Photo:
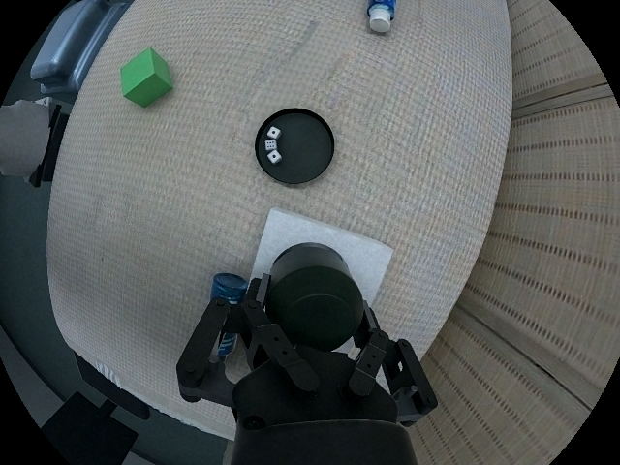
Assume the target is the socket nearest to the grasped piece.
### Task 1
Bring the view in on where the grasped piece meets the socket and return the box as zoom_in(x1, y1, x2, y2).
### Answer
zoom_in(230, 190, 360, 320)
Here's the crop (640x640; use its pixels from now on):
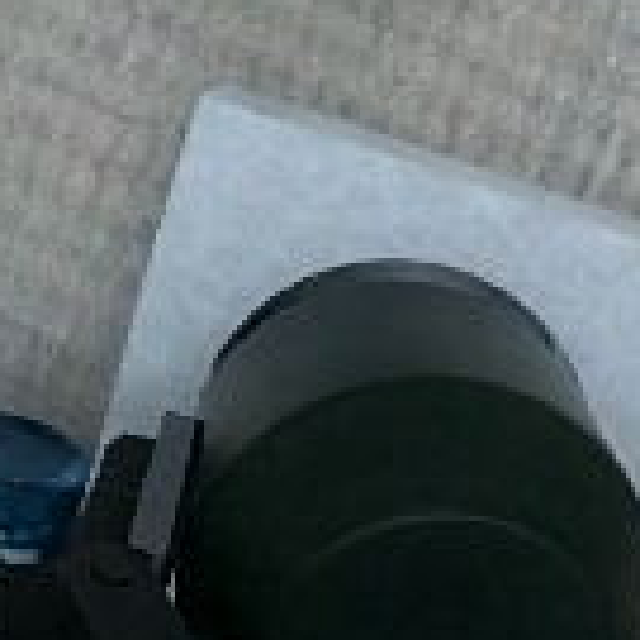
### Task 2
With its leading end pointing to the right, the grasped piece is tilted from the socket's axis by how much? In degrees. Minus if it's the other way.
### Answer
-3
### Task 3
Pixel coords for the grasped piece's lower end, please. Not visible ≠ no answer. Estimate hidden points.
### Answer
(390, 482)
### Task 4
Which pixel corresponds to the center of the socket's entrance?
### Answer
(392, 459)
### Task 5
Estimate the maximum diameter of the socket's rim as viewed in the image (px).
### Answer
402
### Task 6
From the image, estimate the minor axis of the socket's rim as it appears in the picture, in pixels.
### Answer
375
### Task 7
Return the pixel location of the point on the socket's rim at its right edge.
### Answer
(592, 438)
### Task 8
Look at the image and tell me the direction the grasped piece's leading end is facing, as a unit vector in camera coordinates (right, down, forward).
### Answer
[-0.09, -0.15, 0.98]
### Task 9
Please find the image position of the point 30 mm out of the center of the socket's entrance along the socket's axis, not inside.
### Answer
(398, 524)
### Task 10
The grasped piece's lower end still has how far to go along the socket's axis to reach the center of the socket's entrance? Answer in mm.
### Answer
Hard to tell at this size: about 1 to 24 mm. A closer look would settle it.
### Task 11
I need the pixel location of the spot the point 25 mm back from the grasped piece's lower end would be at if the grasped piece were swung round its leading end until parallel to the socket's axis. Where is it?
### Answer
(395, 539)
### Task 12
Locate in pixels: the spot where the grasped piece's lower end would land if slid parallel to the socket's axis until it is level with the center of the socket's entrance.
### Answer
(389, 466)
